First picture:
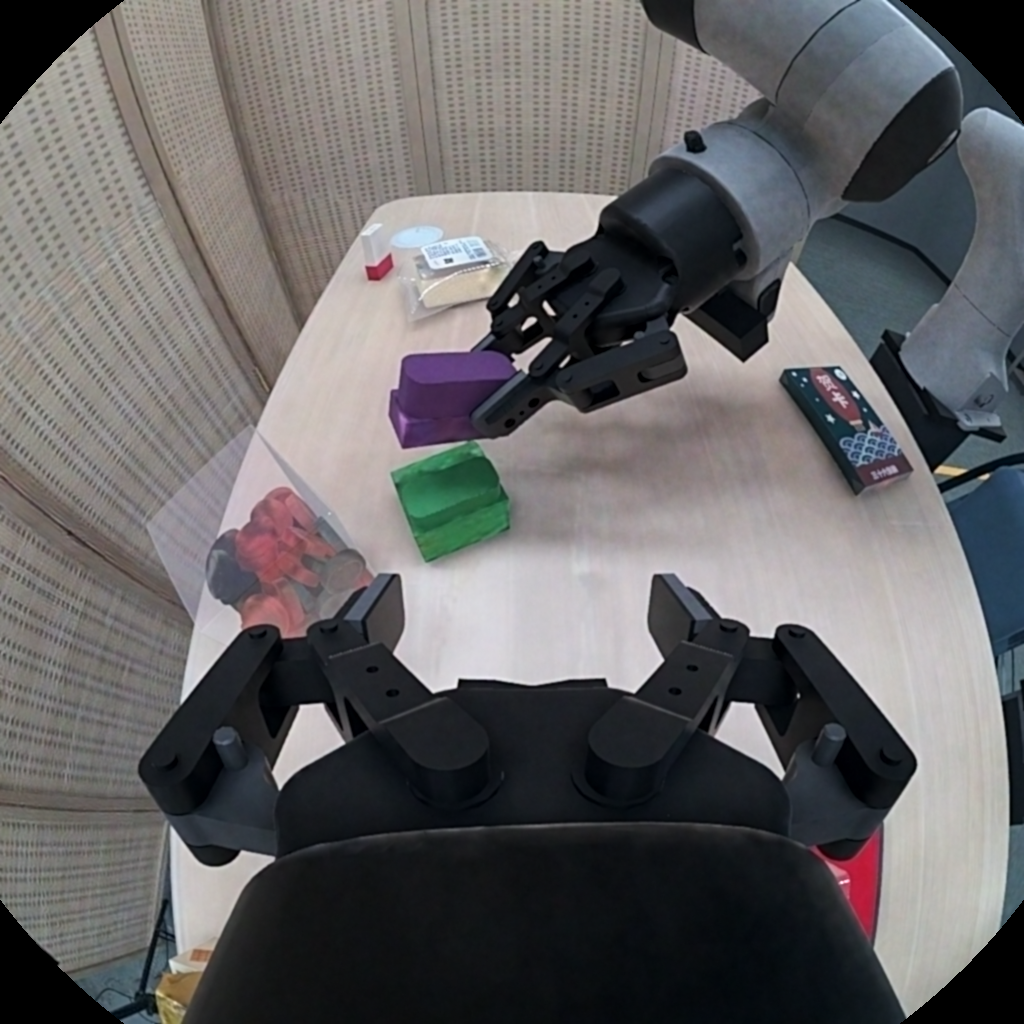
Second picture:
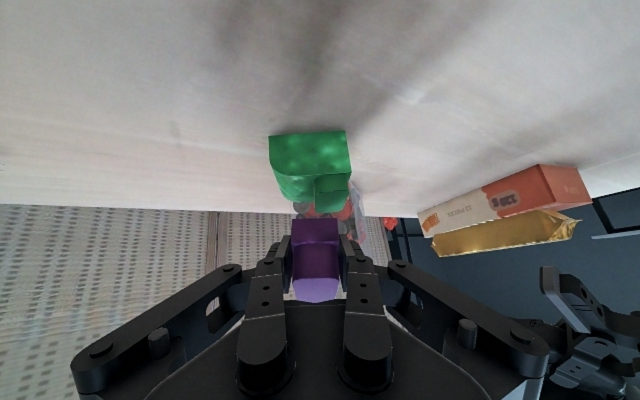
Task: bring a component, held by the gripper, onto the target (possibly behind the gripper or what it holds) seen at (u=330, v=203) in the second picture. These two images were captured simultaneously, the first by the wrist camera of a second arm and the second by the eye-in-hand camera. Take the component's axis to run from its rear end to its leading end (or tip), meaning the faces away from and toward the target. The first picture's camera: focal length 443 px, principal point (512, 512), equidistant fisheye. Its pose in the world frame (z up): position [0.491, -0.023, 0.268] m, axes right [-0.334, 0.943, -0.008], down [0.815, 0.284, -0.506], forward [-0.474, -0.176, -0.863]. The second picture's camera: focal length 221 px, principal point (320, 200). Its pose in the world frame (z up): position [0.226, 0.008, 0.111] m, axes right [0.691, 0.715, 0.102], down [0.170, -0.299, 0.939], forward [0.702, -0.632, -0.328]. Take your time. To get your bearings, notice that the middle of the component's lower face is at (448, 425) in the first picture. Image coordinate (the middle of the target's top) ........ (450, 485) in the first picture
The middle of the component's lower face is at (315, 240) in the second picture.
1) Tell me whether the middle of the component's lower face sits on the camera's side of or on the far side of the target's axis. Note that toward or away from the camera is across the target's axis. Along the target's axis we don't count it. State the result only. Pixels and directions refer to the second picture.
Camera's side
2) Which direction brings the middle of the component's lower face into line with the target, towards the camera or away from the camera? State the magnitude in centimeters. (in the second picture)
Away, 1.08 cm
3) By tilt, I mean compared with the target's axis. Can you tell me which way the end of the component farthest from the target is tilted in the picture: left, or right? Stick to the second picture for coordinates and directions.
Left
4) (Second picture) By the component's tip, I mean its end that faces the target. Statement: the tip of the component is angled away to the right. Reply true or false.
true
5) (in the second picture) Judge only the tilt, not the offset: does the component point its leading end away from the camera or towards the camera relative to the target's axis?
Away
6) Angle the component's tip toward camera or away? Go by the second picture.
toward
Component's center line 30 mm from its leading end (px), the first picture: (458, 380)
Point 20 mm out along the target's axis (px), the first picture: (445, 465)
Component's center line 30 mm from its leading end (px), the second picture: (315, 279)
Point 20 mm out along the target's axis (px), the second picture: (333, 225)
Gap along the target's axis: 3.19 cm
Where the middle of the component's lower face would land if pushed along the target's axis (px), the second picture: (311, 201)
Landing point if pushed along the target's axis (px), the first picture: (455, 459)
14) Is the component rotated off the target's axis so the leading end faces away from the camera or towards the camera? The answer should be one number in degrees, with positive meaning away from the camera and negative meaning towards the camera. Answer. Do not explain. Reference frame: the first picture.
-8
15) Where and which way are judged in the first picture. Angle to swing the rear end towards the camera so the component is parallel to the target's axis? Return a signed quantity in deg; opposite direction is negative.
8
